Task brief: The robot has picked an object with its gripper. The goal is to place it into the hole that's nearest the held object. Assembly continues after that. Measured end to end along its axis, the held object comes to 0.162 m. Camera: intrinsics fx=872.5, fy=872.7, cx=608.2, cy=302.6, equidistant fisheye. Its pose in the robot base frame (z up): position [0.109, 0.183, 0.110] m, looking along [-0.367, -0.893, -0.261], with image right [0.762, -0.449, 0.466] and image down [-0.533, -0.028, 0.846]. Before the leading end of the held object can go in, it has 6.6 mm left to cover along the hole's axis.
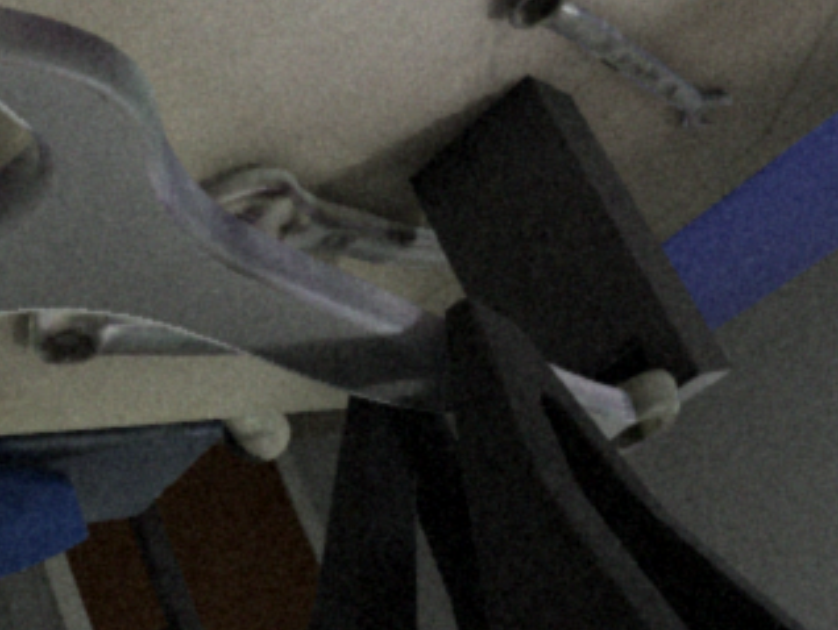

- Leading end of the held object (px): (646, 425)
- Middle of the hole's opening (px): (602, 379)
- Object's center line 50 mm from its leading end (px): (536, 382)
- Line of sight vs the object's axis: 23 deg
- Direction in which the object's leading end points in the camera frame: [0.40, 0.27, 0.88]
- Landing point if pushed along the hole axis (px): (659, 422)
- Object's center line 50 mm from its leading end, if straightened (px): (521, 454)

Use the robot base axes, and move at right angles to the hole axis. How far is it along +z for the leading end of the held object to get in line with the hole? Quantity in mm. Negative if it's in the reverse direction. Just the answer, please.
-15.1

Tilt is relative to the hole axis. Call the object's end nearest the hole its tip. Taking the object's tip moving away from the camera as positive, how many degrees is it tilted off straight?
5°

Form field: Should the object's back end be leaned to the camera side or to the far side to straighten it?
The back end should be leaned 5° to the far side.

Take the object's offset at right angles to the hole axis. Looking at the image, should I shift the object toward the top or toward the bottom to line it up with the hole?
Shift it toward the top of the image.

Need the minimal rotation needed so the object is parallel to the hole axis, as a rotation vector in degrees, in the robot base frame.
[11, 0, 9]

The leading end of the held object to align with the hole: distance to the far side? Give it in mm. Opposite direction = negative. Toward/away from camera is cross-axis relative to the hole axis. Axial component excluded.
12.0

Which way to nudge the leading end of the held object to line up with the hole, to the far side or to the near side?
Far side

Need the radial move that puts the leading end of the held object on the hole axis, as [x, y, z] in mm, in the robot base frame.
[-7.1, 0.0, -15.1]

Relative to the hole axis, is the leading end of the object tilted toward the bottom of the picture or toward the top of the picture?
Down

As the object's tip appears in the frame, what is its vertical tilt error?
Tip tilted down

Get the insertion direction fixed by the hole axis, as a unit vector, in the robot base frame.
[0.00, -1.00, 0.00]
